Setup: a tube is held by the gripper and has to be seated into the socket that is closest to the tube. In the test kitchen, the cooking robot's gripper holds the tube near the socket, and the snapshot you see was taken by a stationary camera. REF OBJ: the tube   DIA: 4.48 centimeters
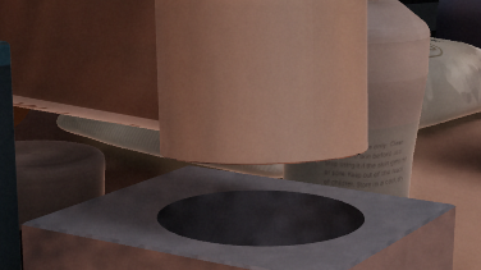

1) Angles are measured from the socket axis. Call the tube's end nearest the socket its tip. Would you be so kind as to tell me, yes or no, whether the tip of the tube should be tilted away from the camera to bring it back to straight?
Yes

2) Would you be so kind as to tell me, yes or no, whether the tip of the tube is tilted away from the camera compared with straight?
No

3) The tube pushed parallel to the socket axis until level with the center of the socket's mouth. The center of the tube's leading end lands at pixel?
[263, 216]

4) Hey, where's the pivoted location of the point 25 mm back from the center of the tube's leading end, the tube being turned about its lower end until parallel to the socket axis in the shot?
[264, 34]

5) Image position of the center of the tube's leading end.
[263, 150]

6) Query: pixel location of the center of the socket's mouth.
[260, 215]

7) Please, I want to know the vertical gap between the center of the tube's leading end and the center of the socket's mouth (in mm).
15 mm

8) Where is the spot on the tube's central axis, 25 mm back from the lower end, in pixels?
[261, 34]

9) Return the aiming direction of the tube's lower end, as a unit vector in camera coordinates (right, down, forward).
[0.03, 0.98, 0.19]

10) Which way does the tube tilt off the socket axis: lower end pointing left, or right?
right

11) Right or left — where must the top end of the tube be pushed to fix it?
It must be pushed to the right.
